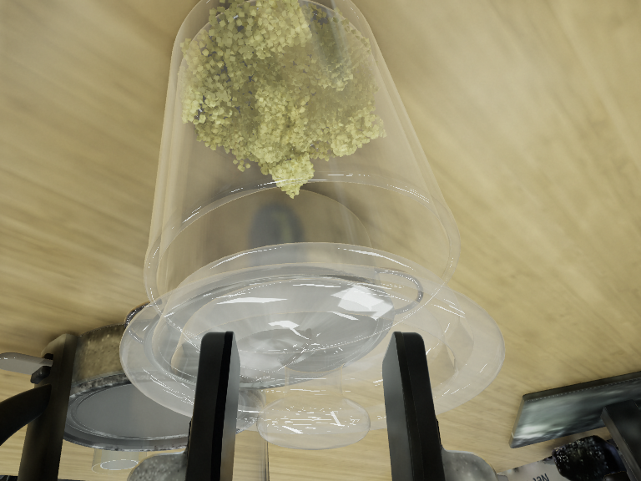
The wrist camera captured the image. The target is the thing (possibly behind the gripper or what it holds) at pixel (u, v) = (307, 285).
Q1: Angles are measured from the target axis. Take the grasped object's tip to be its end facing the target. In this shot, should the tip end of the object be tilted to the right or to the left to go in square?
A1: It should be tilted to the left.
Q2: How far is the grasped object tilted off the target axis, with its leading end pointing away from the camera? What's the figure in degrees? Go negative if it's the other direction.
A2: 0
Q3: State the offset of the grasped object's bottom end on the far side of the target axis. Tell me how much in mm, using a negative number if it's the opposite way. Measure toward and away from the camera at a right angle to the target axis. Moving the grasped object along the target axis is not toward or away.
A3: 0
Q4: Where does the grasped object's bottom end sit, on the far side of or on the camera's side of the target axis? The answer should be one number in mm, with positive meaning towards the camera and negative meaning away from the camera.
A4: 0
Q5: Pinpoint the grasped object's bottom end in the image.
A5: (313, 323)
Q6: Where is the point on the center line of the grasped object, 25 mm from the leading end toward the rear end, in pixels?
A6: (313, 420)
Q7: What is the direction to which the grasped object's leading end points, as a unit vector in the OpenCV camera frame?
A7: [-0.01, -0.80, 0.60]
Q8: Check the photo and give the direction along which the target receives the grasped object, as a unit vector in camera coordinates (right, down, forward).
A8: [-0.14, -0.79, 0.60]
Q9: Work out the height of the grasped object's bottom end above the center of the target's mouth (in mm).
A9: 12 mm
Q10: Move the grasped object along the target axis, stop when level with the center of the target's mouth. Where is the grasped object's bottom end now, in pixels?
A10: (307, 286)
